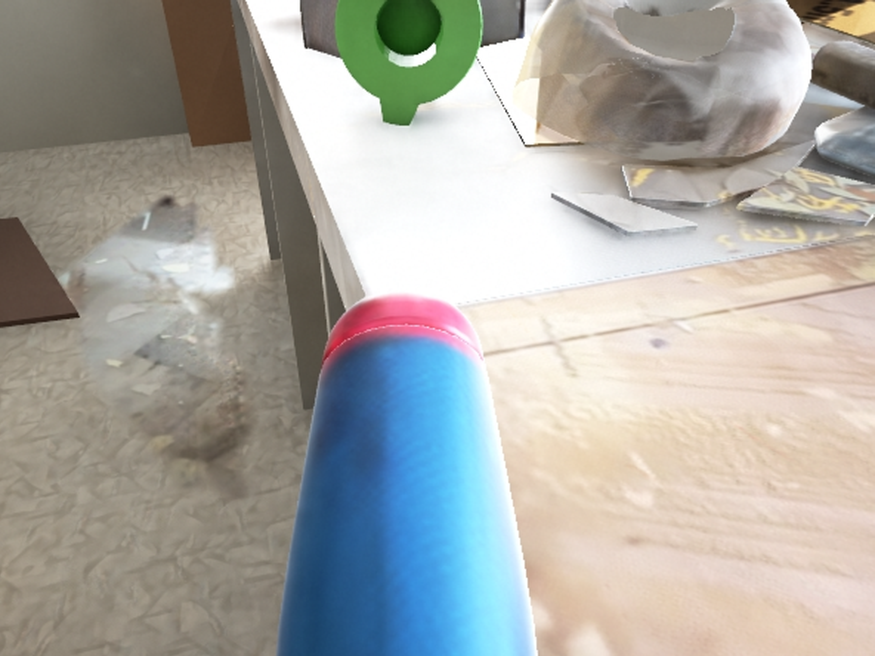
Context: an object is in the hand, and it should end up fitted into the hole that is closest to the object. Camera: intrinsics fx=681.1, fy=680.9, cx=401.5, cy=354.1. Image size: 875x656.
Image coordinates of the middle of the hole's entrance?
(408, 30)
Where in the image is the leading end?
(402, 331)
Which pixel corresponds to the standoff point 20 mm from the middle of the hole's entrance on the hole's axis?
(408, 40)
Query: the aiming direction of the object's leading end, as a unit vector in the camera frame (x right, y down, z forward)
[-0.01, -0.72, 0.70]
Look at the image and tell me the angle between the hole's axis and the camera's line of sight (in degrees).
12
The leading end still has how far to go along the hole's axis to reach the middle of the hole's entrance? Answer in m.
Can't tell exactly when looking along the axis: probably 0.244 to 0.280 m. A look from the side would settle it.
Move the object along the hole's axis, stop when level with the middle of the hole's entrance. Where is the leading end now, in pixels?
(408, 20)
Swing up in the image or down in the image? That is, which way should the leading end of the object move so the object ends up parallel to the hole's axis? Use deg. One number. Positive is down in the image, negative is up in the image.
+9
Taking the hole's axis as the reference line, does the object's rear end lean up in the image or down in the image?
down
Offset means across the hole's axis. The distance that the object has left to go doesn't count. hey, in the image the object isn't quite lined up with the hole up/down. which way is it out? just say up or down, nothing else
up
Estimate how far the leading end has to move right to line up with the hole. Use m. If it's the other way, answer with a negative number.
0.000
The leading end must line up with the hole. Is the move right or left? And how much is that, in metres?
0.000 m
